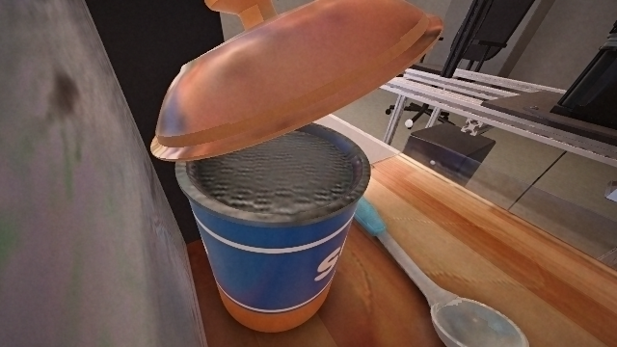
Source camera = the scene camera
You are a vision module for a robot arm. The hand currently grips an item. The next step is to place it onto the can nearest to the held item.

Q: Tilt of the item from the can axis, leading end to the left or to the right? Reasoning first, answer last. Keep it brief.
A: Leading end at (283, 75)
10 mm back along its center line: (268, 40)
If it were straight, that would be at (284, 37)
The difference has a component of 15.7 px to the left
At about 3.56 px/mm, that's 15.7 / 3.56 = 4.4 mm
Its back end leans asin(4.4 / 10) = 26° that way, so its leading end points to the right
Answer: right
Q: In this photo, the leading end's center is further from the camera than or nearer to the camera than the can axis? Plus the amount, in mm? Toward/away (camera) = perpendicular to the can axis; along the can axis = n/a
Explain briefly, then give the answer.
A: Leading end at (283, 75), can at (280, 151)
Gap along the axis ≈ 24.9 mm
Pushed straight on, it lands at (281, 145)
Its miss has a component of 5.4 px further from the camera
Scale that way ≈ 1.31 px/mm
Offset = 5.4 / 1.31 = 4.1 mm
Answer: further, 4.1 mm
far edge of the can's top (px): (281, 117)
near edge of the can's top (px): (277, 223)
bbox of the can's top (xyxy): [174, 116, 371, 221]
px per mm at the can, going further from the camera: 1.4
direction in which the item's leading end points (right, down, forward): [0.35, 0.73, 0.59]
